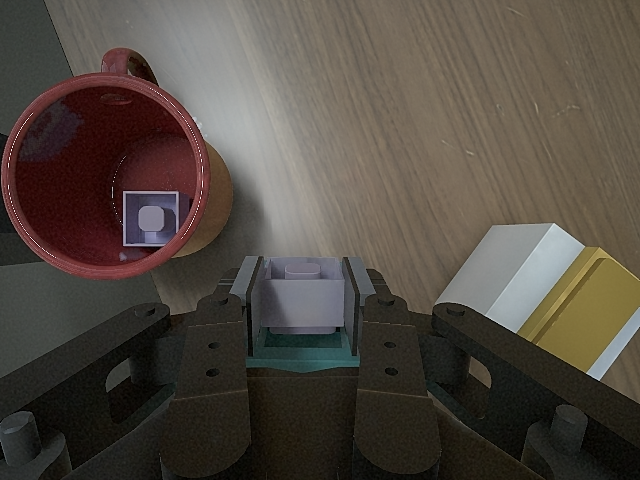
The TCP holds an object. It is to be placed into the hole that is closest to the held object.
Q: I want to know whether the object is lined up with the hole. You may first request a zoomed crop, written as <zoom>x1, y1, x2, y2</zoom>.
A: <zoom>220, 210, 410, 400</zoom>
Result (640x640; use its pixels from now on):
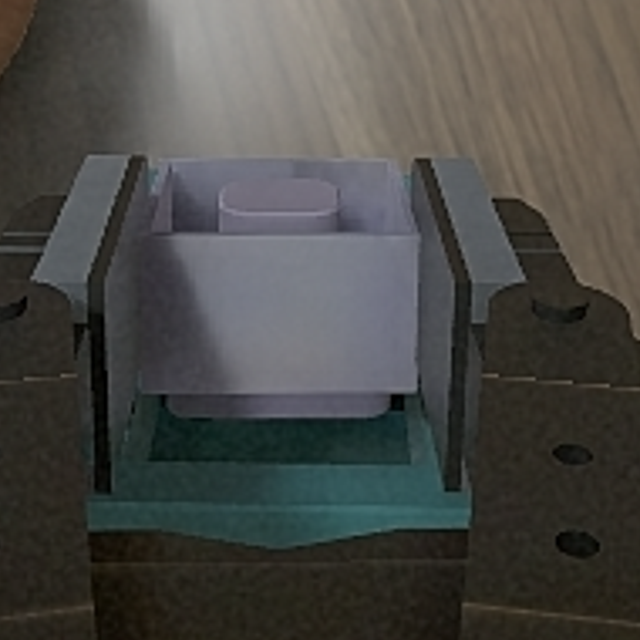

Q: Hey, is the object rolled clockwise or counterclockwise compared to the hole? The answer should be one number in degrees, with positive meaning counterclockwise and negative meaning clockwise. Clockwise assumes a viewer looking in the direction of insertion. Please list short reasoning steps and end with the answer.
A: Across its leading end, its midline runs from [174, 372] to [383, 371]
Matched to the hole, that would run from [174, 370] to [383, 372]
So it's rolled about 2° counterclockwise
Answer: 2

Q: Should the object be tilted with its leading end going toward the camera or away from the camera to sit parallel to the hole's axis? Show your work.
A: If it were straight, the object would be seen about 60° from end-on
It's seen about 65° from end-on
Its back end leans 65 - 60 = 5° away from the camera, so its leading end points toward the camera
Answer: Away

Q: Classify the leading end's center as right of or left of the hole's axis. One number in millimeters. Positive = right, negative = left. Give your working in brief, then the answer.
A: Leading end at [279, 371], hole at [280, 384]
Gap along the axis ≈ 2.0 mm
Pushed straight in, it lands at [279, 385]
Its miss has a component of 1.4 px left
Scale that way ≈ 7.8 px/mm
Offset = 1.4 / 7.8 = 0.2 mm
Answer: -0.2

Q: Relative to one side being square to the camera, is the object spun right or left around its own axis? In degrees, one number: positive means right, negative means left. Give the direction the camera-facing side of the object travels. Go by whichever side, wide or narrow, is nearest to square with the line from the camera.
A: 0

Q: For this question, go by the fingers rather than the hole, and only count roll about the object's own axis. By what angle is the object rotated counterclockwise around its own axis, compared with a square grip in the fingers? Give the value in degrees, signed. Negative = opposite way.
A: 0
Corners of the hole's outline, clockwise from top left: [158, 317], [409, 322], [429, 466], [121, 460]
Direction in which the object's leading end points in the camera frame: [-0.02, 0.97, 0.23]
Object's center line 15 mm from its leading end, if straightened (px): [280, 264]
